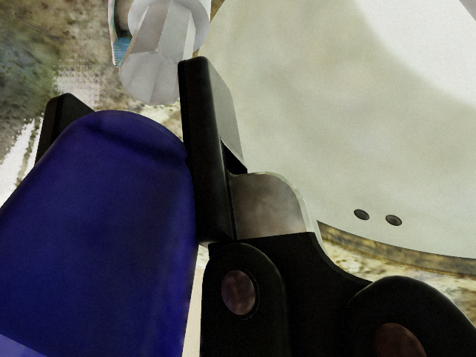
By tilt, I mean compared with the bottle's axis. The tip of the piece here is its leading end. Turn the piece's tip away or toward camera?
toward

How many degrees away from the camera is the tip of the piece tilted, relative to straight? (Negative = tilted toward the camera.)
13.4°

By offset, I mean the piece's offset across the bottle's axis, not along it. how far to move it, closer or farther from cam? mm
farther, 6.6 mm

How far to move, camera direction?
6.6 mm away from the camera.

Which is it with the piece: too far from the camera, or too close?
Too close to the camera, 6.6 mm.

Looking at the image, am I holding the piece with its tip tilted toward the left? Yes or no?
No
